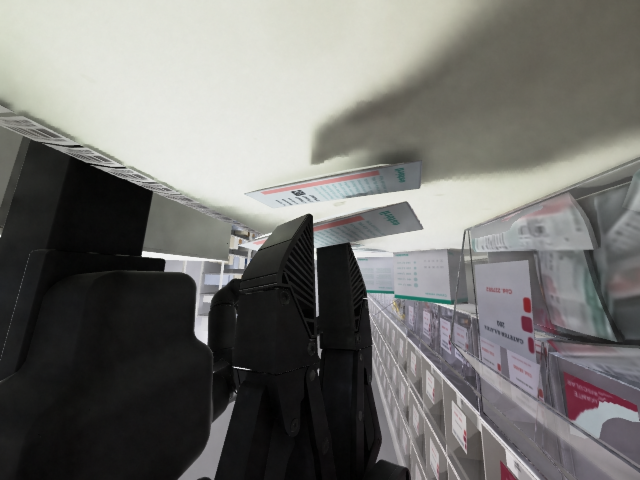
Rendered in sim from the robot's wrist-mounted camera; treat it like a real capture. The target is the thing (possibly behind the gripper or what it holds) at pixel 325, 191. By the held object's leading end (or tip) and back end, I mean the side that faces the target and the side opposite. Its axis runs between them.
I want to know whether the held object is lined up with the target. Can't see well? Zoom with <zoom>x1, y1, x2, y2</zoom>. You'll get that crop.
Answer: <zoom>190, 30, 550, 390</zoom>
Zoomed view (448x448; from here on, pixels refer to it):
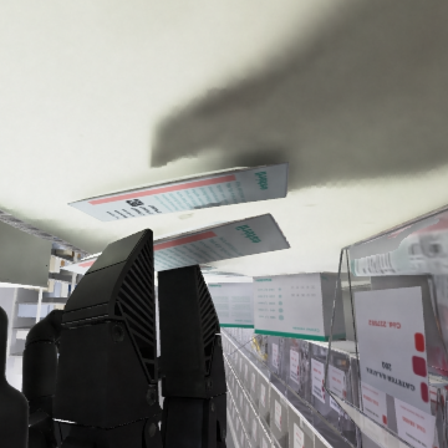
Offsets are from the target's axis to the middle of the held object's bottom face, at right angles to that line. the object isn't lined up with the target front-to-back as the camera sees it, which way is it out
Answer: forward, toward the camera
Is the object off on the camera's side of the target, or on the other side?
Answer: the camera's side
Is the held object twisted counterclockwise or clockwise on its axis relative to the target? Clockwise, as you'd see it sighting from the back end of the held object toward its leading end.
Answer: Counterclockwise
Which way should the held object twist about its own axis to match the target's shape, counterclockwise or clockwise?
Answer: Clockwise
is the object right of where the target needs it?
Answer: no
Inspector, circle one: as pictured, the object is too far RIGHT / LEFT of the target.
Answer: Left
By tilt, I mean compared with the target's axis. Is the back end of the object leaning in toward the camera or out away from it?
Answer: toward
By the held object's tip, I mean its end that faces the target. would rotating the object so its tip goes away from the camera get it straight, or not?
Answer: no
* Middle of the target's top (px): (168, 200)
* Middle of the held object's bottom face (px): (157, 245)
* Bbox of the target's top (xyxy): [64, 161, 290, 222]
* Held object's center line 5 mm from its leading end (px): (156, 254)
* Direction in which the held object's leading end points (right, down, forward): [0.03, -0.95, 0.32]
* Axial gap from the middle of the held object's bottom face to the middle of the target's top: 28.4 mm
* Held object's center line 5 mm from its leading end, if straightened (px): (156, 254)
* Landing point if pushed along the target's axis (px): (158, 196)
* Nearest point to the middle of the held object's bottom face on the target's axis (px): (167, 248)
